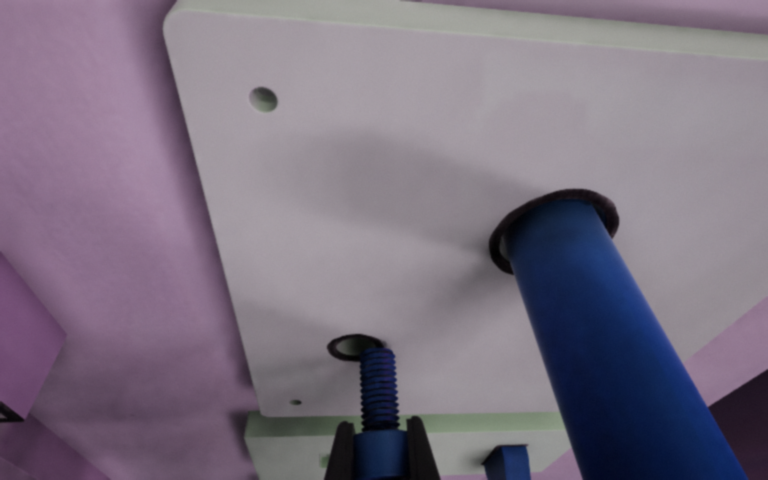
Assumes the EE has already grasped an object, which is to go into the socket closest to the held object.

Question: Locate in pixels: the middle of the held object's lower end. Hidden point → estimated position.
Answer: [377, 353]

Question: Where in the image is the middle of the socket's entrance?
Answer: [355, 348]

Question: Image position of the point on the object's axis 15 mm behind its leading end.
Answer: [380, 425]

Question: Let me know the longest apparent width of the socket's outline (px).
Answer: 40

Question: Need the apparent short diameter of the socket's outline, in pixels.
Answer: 20

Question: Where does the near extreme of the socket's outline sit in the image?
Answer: [355, 338]

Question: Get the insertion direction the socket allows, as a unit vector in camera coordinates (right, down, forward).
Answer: [-0.06, -0.73, 0.68]

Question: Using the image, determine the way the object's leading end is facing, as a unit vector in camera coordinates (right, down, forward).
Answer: [-0.06, -0.83, 0.55]

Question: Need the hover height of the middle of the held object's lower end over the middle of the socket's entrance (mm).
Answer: 1.8

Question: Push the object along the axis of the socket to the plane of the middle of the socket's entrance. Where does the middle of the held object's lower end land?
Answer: [376, 346]

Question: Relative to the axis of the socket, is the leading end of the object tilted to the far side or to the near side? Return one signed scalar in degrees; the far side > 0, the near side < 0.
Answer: -9

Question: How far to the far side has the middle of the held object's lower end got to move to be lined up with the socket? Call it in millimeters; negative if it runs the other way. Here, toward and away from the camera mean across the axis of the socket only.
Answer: +0.5

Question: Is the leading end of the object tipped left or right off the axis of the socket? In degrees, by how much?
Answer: 0°

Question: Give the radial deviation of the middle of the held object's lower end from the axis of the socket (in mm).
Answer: 4.8
